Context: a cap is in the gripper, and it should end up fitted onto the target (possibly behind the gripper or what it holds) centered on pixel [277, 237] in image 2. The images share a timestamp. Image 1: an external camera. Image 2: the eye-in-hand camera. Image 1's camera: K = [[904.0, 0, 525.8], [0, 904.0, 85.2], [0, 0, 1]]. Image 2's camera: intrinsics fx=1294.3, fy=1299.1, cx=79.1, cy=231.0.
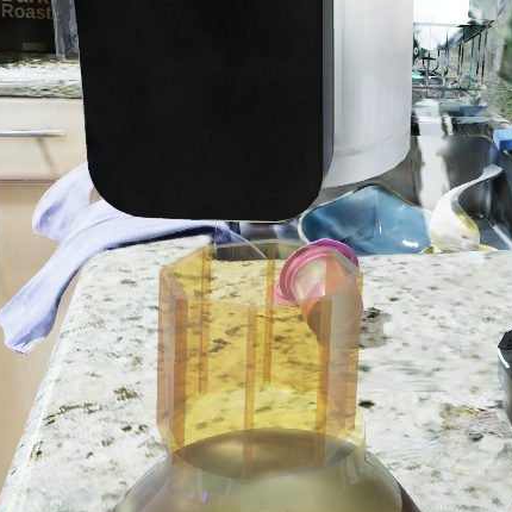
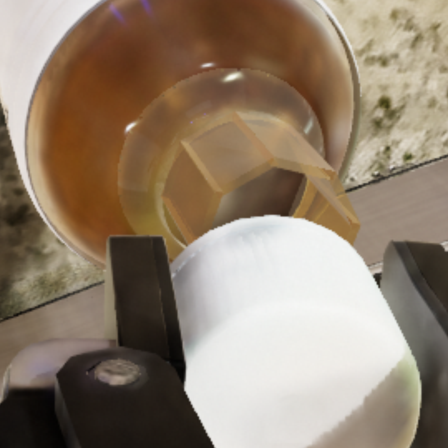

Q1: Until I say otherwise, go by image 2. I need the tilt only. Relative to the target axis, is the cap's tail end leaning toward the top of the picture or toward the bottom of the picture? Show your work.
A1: Leading end at (264, 319)
20 mm back along its center line: (287, 403)
If it were straight, that would be at (313, 397)
The difference has a component of 5.1 px toward the bottom of the picture
At about 7.37 px/mm, that's 5.1 / 7.37 = 0.7 mm
Its tail end leans asin(0.7 / 20) = 2° that way, so its leading end points toward the top of the picture
Answer: Down
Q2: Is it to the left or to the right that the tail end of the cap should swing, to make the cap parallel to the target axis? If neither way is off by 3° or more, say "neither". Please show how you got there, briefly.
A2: Leading end at (264, 319)
20 mm back along its center line: (287, 403)
If it were straight, that would be at (313, 397)
The difference has a component of 25.5 px to the left
At about 8.16 px/mm, that's 25.5 / 8.16 = 3.1 mm
Its tail end leans asin(3.1 / 20) = 9° that way, so its leading end points to the right
Answer: Right
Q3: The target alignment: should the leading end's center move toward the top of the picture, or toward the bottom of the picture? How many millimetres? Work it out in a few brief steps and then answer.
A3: Leading end at (264, 319), target at (277, 237)
Gap along the axis ≈ 19.8 mm
Pushed straight on, it lands at (225, 257)
Its miss has a component of 17.1 px toward the bottom of the picture
Scale that way ≈ 6.28 px/mm
Offset = 17.1 / 6.28 = 2.7 mm
Answer: Up, 2.7 mm
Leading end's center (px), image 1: (278, 135)
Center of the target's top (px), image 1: (262, 271)
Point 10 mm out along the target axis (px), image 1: (265, 196)
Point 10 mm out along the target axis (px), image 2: (299, 266)
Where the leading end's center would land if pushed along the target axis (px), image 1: (272, 295)
